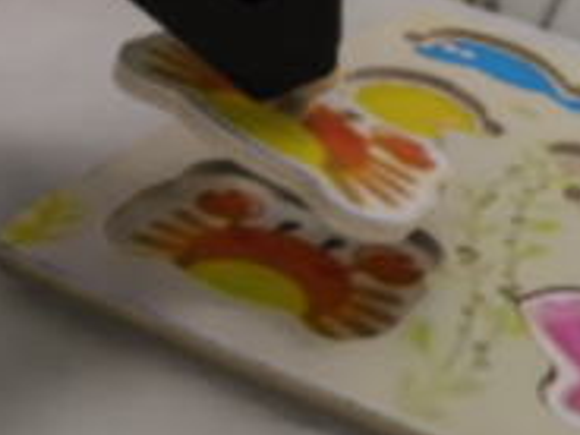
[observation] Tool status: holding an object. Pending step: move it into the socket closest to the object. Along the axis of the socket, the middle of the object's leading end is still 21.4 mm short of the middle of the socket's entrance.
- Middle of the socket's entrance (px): (278, 235)
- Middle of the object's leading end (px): (286, 127)
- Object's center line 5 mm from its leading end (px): (298, 103)
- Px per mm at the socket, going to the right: 5.4
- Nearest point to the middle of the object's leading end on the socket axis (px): (297, 129)
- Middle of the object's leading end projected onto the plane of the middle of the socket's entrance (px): (268, 234)
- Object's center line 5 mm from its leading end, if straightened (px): (291, 101)

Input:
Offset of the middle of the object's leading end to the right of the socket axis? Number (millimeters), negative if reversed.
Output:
-2

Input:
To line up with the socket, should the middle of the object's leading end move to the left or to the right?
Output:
Right

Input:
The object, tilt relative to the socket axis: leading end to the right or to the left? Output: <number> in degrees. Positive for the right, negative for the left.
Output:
-15

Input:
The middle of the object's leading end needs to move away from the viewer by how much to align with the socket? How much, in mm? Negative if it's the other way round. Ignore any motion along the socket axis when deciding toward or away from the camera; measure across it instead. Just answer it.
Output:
0
